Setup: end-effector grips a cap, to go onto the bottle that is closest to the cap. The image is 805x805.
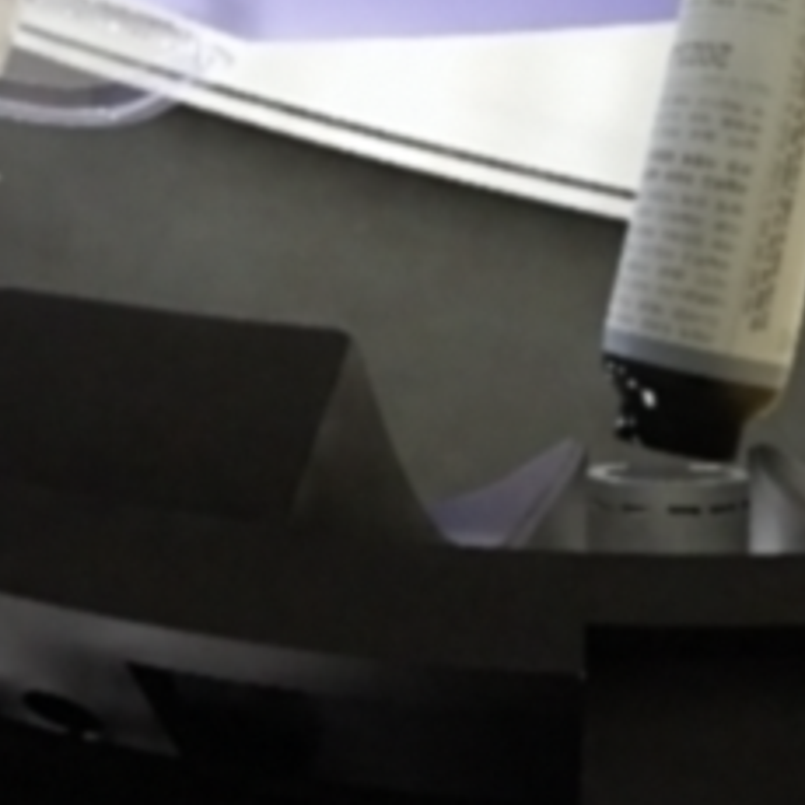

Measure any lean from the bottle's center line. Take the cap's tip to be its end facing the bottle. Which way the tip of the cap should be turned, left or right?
It should be turned to the right.
